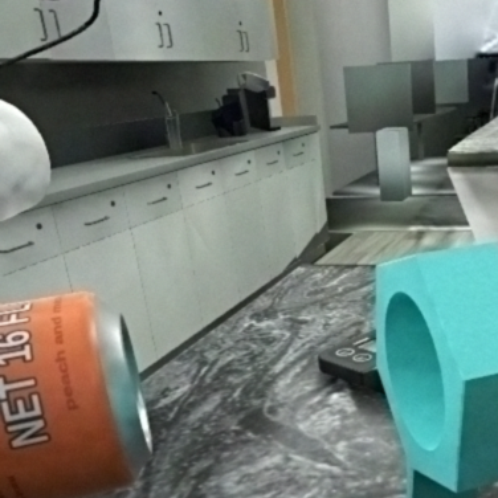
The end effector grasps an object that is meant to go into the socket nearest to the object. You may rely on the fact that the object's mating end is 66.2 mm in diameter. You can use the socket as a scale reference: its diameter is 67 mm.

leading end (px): [136, 382]
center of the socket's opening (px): [412, 371]
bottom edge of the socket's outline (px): [427, 450]
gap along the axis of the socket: 104.2 mm
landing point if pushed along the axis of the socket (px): [421, 328]
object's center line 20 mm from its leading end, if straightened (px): [72, 395]
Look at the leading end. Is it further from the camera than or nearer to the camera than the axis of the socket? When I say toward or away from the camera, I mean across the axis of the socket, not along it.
nearer
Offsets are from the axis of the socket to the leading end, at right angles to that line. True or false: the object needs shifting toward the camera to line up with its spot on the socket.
False
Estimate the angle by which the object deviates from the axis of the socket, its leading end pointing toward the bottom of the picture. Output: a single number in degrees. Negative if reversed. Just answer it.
-1.1
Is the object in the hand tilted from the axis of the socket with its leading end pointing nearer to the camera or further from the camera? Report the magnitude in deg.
1.1 deg nearer
